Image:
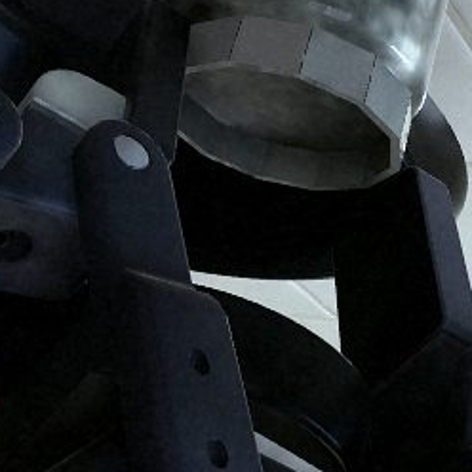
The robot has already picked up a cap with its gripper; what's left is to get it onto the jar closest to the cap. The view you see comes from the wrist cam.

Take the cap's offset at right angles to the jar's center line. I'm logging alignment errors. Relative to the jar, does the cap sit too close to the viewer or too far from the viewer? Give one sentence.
It sits too close to the viewer.
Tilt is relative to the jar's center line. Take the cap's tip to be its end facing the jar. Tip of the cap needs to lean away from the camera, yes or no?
No
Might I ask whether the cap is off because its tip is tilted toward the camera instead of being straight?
No
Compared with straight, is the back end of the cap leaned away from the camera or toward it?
Toward the camera
